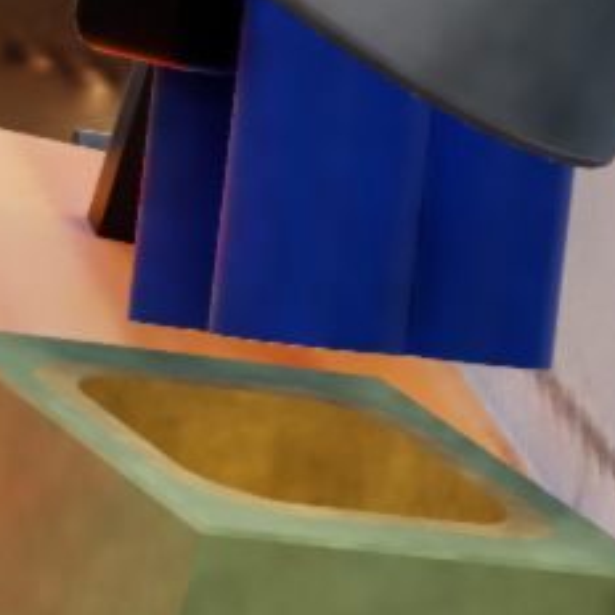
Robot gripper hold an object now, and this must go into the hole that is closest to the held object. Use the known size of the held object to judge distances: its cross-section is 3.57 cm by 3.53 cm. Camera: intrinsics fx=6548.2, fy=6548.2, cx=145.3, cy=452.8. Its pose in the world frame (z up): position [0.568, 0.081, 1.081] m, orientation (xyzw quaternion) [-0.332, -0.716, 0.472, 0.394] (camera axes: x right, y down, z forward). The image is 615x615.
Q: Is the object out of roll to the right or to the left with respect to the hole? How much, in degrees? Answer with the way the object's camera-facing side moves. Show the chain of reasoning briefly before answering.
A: Across its bottom, its midline runs from (178, 330) to (495, 361)
Matched to the hole, that would run from (183, 330) to (489, 360)
So it's rolled about 4° to the left
Final answer: 4 degrees left
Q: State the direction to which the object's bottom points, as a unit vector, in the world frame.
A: [0.12, 0.22, -0.97]
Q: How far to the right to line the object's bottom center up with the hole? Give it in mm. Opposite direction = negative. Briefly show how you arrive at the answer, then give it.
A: Bottom at (338, 346), hole at (293, 448)
Gap along the axis ≈ 11.6 mm
Pushed straight in, it lands at (308, 456)
Its miss has a component of 16.7 px to the right
Scale that way ≈ 10.16 px/mm
Offset = 16.7 / 10.16 = 1.6 mm
Final answer: -1.6
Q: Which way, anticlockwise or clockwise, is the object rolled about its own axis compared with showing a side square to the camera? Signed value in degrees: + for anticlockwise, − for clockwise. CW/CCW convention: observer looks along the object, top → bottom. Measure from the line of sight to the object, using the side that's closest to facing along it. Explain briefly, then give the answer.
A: Across its bottom, its midline runs from (178, 330) to (495, 361)
Square to the camera, that would run from (159, 325) to (518, 366)
So it's rolled about 28° anticlockwise
Final answer: 28
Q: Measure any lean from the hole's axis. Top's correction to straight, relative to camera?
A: 11° toward the camera.
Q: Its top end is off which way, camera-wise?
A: Away from the camera.
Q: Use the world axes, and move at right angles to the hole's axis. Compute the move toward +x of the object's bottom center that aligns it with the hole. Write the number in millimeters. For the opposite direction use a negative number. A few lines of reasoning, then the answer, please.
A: Move to the right ≈ -1.6 mm, along [-0.41, 0.91, 0.00]
Move further from the camera ≈ 1.6 mm, along [-0.91, -0.41, 0.00]
x: -1.6 × -0.41 + 1.6 × -0.91 = -0.8 mm
Final answer: -0.8
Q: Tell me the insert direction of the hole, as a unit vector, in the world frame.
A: [0.00, 0.00, -1.00]
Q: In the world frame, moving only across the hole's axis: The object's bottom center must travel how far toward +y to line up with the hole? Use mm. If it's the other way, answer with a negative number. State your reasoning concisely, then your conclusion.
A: Move to the right ≈ -1.6 mm, along [-0.41, 0.91, 0.00]
Move further from the camera ≈ 1.6 mm, along [-0.91, -0.41, 0.00]
y: -1.6 × 0.91 + 1.6 × -0.41 = -2.1 mm
Final answer: -2.1
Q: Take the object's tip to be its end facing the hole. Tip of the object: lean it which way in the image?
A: Left
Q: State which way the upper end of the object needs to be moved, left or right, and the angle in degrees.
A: Right, 9 degrees
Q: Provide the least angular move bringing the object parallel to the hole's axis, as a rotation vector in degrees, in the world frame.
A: [-13, 7, 0]
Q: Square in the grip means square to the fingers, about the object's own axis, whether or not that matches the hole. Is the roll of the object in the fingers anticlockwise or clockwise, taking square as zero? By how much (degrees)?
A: 9 degrees clockwise
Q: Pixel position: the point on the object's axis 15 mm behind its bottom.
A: (356, 193)
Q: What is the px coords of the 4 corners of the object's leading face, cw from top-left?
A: (98, 317), (410, 348), (584, 375), (261, 343)
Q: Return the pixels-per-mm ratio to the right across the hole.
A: 10.2
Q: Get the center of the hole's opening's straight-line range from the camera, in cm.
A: 64.5 cm
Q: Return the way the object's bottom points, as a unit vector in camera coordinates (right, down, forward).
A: [-0.11, 0.99, 0.04]
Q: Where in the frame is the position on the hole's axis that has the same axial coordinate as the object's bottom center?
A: (323, 338)
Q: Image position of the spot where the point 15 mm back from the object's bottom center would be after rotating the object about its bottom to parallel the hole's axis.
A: (378, 201)
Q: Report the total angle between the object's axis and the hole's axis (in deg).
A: 14
